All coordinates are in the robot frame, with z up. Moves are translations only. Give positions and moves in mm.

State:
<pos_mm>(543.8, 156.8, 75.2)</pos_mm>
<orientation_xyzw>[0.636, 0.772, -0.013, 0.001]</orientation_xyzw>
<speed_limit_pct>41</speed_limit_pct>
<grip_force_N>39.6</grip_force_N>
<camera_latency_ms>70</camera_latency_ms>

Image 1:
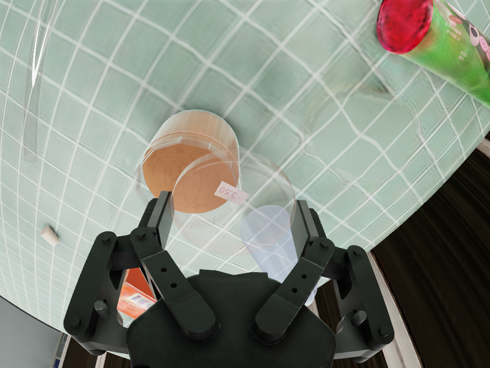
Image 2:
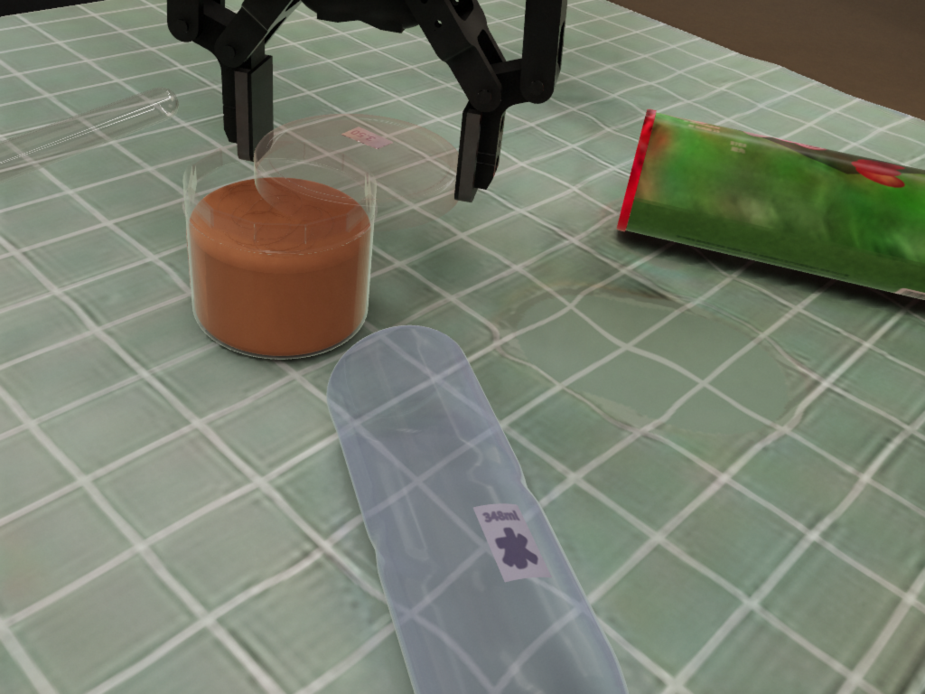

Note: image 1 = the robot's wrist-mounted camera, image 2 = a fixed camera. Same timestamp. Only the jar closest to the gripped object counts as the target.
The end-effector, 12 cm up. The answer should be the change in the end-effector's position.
(0.0, 0.0, 120.0)

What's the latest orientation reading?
[0.636, 0.772, -0.013, 0.001]

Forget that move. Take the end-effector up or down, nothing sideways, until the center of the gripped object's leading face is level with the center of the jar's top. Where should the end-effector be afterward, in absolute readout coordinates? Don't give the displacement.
(543.8, 156.8, 66.3)
